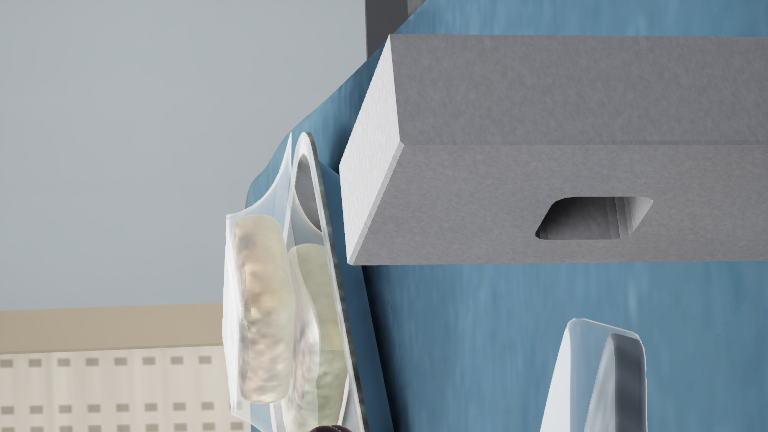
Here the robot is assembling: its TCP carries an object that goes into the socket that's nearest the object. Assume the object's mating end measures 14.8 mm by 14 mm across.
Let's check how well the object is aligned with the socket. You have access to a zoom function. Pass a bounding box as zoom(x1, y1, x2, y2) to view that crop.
zoom(410, 92, 750, 432)
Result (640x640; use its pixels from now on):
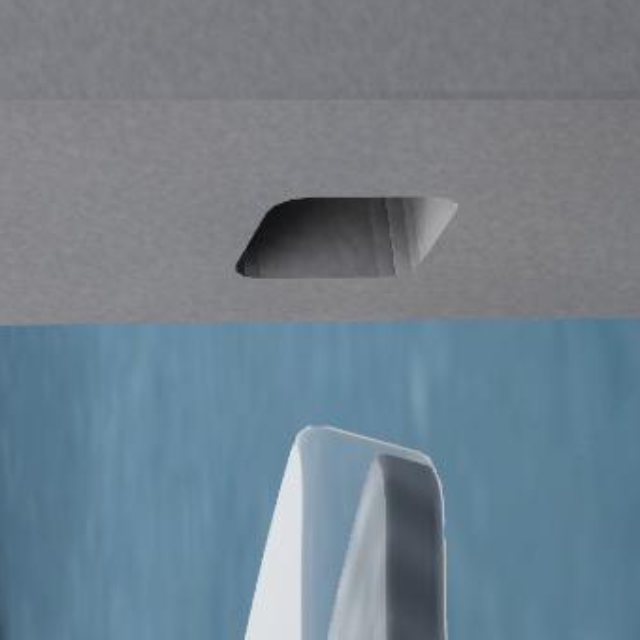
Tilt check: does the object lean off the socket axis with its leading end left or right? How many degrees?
13.3 degrees right
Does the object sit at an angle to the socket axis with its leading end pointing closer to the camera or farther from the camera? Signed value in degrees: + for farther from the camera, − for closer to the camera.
6.4
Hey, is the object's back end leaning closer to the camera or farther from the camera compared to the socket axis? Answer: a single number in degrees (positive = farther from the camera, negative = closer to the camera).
-6.4
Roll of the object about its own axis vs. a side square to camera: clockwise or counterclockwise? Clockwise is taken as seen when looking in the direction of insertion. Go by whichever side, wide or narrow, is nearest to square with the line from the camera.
Clockwise
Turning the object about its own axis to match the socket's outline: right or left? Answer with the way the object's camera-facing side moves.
Left
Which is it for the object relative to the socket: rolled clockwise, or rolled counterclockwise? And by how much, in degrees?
5.9 degrees clockwise
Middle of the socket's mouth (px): [344, 238]
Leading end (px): [367, 436]
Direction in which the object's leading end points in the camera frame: [0.16, -0.87, 0.46]
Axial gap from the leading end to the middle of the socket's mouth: 20.4 mm
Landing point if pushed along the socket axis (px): [341, 238]
